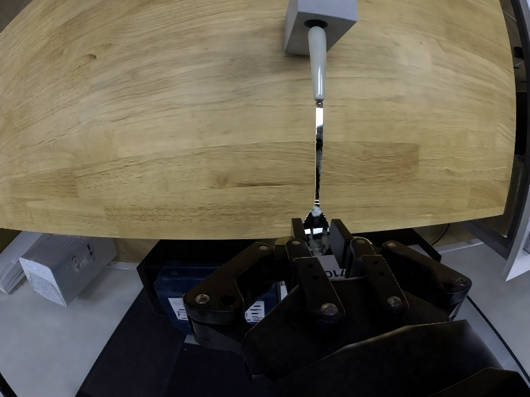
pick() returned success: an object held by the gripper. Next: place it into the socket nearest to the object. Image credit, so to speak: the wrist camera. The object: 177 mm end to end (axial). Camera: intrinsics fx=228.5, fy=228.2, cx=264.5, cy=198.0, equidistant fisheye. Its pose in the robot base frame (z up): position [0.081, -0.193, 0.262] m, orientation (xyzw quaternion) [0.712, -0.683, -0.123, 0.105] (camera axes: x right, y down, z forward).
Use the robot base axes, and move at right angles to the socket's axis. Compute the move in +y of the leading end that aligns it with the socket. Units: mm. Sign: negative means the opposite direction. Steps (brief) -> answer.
Move right ≈ -0.5 mm, along [0.00, -0.98, 0.18]
Move away from the camera ≈ 1.7 mm, along [0.00, -0.18, -0.98]
y: -0.5 × -0.98 + 1.7 × -0.18 = 0.2 mm
=> 0.2
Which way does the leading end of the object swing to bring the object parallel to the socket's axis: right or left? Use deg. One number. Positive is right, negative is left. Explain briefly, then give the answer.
Leading end at [316, 27]
50 mm back along its center line: [319, 85]
If it were straight, that would be at [315, 86]
The difference has a component of 3.4 px right
At about 1.37 px/mm, that's 3.4 / 1.37 = 2.5 mm
Its back end leans asin(2.5 / 50) = 3° that way, so its leading end points left
=> 3
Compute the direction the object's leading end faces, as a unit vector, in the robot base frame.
[0.99, 0.03, -0.10]
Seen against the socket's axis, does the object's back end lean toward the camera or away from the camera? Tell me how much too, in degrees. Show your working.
If it were straight, the object would be seen about 65° from end-on
It's seen about 59° from end-on
Its back end leans 65 - 59 = 6° toward the camera, so its leading end points away from the camera
=> 6° toward
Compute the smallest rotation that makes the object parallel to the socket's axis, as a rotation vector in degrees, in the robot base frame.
[0, -6, -2]
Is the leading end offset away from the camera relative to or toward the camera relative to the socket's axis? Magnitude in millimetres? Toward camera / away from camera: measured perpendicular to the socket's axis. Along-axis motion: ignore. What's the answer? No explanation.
1.7 mm toward
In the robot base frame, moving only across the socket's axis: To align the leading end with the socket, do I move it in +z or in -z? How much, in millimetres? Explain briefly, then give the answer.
Move right ≈ -0.5 mm, along [0.00, -0.98, 0.18]
Move away from the camera ≈ 1.7 mm, along [0.00, -0.18, -0.98]
z: -0.5 × 0.18 + 1.7 × -0.98 = -1.8 mm
=> 1.8 mm -z
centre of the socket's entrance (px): [315, 24]
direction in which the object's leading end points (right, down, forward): [0.01, -0.98, -0.22]
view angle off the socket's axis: 64°
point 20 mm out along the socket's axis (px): [315, 46]
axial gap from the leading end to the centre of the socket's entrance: 3.5 mm
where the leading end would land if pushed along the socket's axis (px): [316, 23]
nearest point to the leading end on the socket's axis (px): [315, 28]
